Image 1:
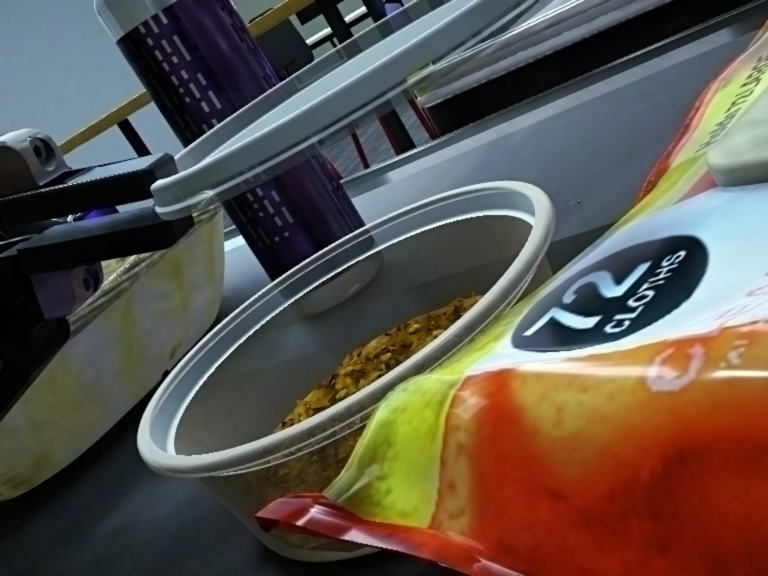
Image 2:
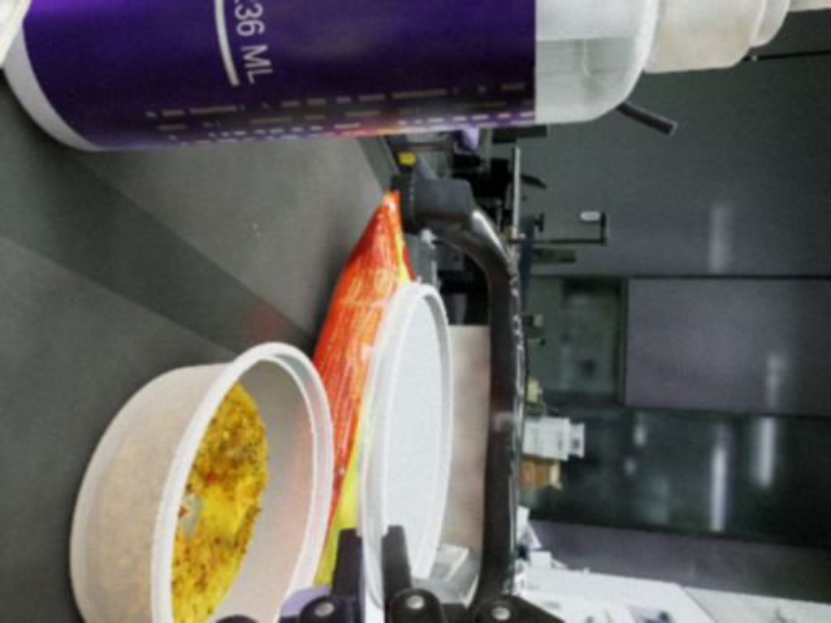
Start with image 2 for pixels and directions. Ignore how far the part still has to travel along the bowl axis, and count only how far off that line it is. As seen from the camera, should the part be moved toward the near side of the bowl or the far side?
near
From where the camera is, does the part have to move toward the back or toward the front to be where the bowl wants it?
front
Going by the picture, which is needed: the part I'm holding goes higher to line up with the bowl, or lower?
lower
